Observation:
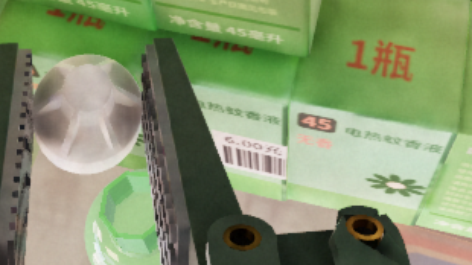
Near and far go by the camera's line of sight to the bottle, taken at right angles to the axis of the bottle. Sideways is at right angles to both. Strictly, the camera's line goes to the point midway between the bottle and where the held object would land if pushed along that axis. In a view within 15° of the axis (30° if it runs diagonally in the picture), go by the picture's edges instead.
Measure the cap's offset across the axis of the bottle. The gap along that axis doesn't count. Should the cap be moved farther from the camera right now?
No

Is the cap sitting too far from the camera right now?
Yes

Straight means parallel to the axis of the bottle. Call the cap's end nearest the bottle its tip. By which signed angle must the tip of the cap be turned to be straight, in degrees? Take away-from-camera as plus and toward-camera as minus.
-16.4°

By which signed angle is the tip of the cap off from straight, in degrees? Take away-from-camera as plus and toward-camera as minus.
+16.4°

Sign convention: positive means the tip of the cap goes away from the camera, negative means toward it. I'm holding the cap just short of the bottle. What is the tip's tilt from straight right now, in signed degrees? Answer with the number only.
16.4

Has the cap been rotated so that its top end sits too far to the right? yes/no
yes

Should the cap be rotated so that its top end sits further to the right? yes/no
no

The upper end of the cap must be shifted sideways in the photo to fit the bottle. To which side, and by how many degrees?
Left, 4.5°

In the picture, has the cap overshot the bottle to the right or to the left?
It has overshot to the left.

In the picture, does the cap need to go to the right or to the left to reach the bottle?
It needs to go to the right.

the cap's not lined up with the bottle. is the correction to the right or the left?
to the right
